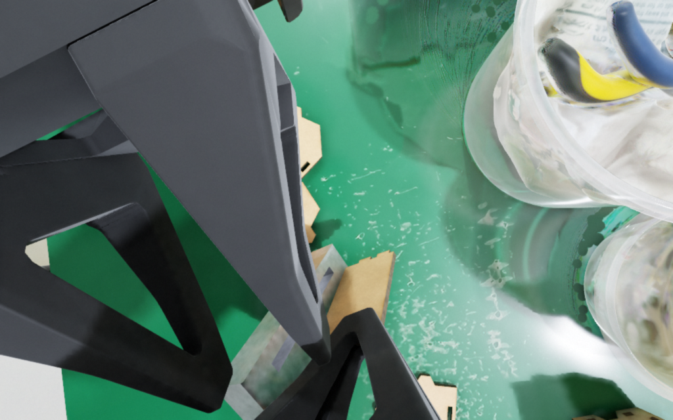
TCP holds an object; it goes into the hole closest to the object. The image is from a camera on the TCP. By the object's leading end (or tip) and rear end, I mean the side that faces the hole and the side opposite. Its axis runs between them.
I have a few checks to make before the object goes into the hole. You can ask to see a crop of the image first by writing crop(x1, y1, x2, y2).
crop(240, 220, 440, 420)
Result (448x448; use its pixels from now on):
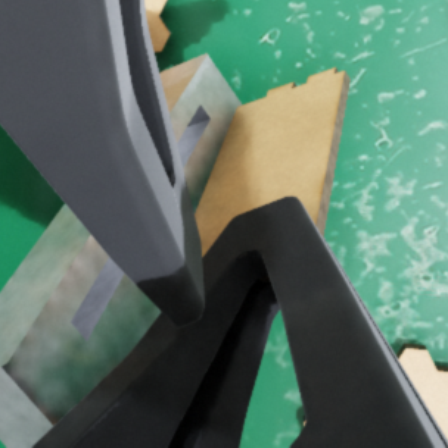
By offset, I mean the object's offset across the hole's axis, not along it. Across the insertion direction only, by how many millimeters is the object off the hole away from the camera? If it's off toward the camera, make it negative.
+17.4 mm
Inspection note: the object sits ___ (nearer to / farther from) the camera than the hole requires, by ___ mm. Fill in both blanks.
Farther from, 17.4 mm
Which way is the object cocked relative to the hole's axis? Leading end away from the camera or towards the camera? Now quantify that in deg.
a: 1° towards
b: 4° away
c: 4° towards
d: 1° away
c
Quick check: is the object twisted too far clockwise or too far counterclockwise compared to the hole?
counterclockwise
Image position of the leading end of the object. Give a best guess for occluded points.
(211, 183)
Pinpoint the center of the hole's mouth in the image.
(154, 201)
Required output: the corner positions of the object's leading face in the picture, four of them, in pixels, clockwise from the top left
(237, 106), (243, 114), (177, 288), (169, 278)
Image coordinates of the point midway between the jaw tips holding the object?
(272, 218)
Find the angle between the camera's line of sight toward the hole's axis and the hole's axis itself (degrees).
48
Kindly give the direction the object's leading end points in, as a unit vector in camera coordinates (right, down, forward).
[-0.81, 0.37, 0.45]
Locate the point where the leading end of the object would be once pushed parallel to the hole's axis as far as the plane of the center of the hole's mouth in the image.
(204, 186)
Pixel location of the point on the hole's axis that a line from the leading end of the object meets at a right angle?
(162, 198)
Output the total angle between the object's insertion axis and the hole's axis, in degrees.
4
